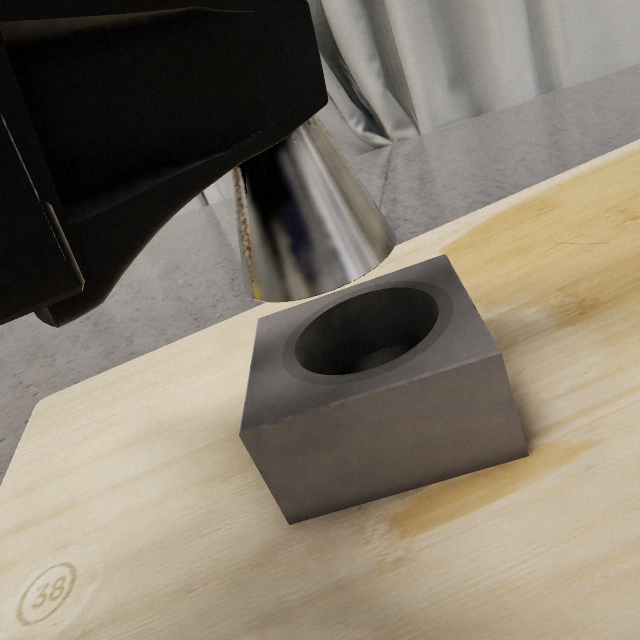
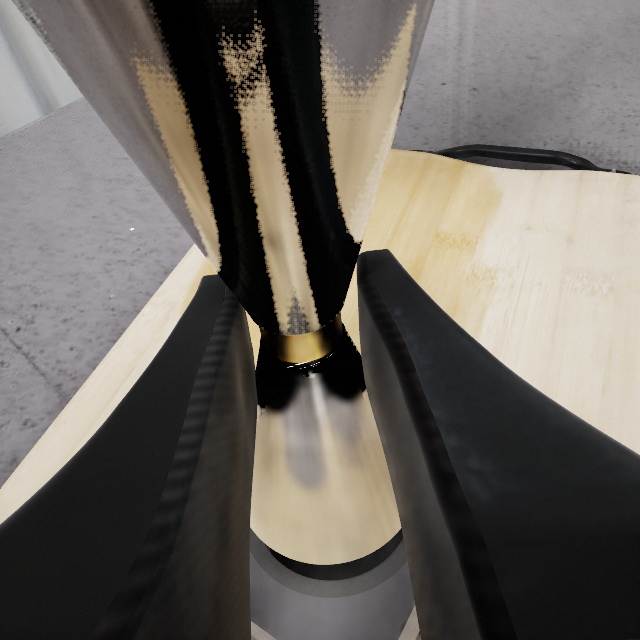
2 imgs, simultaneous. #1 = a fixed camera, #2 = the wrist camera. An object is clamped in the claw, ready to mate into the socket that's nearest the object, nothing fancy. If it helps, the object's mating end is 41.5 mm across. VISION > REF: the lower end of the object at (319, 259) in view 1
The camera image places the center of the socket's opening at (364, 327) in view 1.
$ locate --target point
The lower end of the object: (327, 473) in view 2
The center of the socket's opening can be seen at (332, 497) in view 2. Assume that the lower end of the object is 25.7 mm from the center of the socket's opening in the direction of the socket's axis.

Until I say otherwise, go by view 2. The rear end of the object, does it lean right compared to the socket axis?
Yes

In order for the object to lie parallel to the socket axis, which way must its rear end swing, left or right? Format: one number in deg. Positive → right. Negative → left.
-1.6

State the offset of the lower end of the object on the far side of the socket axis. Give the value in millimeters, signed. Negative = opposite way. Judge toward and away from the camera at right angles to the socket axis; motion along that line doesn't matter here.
-6.2

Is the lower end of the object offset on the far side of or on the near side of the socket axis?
Near side

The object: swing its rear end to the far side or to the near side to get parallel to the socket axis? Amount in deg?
Near side, 1.1°

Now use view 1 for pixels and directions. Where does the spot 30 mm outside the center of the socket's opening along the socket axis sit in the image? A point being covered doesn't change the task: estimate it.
(328, 233)

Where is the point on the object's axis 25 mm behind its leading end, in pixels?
(285, 168)

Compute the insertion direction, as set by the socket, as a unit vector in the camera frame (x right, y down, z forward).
[0.35, 0.82, 0.45]

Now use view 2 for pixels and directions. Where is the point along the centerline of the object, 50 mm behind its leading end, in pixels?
(300, 324)

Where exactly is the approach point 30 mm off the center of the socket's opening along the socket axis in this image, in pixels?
(318, 440)

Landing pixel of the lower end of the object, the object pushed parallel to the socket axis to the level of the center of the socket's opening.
(338, 518)

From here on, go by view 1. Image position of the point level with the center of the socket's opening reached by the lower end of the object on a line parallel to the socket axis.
(351, 340)

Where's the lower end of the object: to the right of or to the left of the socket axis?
Left

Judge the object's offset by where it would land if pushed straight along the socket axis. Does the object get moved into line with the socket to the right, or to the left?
right
